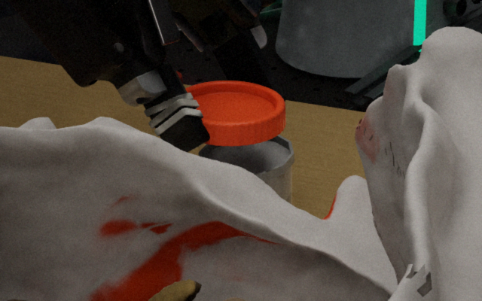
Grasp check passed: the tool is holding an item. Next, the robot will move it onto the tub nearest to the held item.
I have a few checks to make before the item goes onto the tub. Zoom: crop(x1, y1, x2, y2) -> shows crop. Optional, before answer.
crop(150, 60, 350, 260)
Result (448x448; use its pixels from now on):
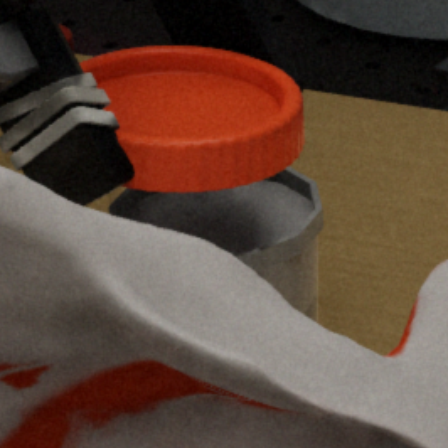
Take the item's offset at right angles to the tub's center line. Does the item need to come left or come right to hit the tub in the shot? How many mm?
Right, 6.3 mm
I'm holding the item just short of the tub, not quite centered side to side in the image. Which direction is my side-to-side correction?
Rightward.
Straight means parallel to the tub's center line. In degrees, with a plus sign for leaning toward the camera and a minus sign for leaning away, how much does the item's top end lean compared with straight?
-2°
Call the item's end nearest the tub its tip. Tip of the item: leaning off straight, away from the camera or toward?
Toward
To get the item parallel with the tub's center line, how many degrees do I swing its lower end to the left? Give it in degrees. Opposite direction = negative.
-6
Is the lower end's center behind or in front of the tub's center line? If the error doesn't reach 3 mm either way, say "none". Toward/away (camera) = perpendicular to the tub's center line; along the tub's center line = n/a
in front
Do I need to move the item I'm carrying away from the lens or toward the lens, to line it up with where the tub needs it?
I need to move it away from the lens.
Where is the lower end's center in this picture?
(176, 138)
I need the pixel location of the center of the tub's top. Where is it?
(214, 207)
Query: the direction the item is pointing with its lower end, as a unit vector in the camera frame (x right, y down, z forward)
[-0.02, 0.90, 0.43]
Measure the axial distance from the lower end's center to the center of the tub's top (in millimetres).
23.4
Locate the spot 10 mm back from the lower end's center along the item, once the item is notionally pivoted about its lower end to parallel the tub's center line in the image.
(171, 94)
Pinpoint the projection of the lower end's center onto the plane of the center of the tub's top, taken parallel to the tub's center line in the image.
(187, 239)
